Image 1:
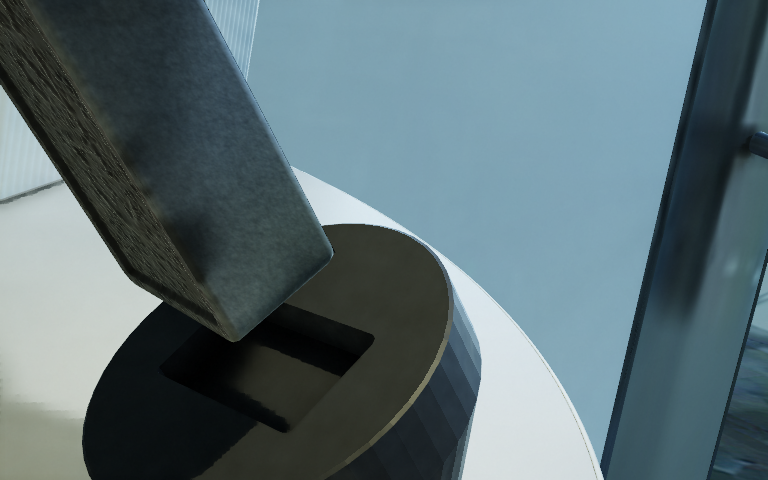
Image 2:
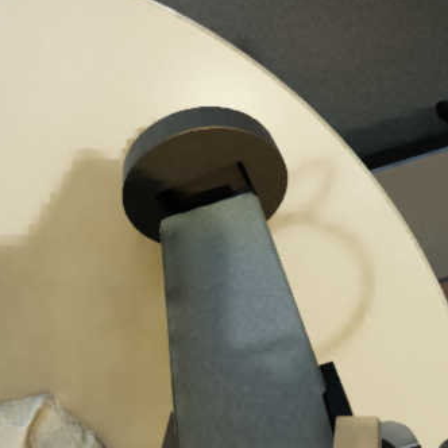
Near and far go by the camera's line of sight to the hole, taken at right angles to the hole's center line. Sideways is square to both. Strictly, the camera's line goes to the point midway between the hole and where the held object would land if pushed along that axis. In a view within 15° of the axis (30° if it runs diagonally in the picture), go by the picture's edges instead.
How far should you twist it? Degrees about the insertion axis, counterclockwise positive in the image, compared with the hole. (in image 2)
+6
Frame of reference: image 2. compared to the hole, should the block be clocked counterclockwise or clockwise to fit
counterclockwise
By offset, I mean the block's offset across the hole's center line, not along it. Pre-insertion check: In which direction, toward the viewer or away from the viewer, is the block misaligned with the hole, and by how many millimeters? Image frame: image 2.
Toward the viewer, 3.7 mm
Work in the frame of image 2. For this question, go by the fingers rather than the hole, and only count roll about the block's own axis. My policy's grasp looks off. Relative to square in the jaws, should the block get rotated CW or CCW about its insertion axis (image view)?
CCW
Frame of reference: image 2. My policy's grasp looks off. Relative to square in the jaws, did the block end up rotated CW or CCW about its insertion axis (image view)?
CW
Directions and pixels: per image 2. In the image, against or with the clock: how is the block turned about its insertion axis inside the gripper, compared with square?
with the clock
